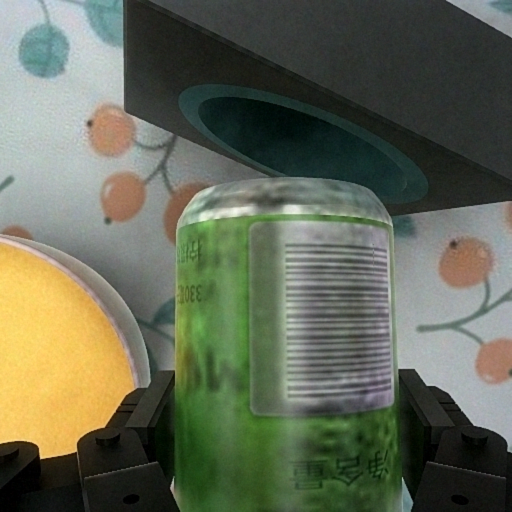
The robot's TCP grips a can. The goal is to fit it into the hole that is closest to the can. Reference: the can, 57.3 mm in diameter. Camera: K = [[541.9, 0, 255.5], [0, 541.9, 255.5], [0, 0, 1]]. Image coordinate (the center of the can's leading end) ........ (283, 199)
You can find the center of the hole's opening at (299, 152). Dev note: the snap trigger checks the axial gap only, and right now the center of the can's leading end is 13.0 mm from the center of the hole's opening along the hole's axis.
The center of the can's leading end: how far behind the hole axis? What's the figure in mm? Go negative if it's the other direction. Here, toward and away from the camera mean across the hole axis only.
2.5
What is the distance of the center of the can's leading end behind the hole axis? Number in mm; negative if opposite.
2.5
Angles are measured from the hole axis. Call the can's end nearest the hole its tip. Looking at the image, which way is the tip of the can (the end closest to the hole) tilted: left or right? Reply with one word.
left
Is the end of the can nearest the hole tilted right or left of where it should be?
left
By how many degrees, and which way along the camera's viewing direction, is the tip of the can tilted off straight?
2° away from the camera
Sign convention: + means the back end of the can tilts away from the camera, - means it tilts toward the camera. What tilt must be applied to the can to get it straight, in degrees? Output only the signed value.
+2
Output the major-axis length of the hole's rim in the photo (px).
221 px
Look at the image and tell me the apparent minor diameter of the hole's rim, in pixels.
64 px
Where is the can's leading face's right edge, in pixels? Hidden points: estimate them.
(374, 199)
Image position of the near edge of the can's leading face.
(290, 175)
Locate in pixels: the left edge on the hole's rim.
(198, 113)
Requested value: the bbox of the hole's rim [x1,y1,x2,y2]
[198, 97, 406, 196]
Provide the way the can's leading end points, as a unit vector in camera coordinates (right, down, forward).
[-0.01, -0.99, 0.11]
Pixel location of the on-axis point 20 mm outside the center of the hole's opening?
(273, 221)
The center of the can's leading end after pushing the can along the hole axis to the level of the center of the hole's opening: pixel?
(299, 155)
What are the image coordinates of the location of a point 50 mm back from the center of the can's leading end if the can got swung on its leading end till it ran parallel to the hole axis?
(216, 373)
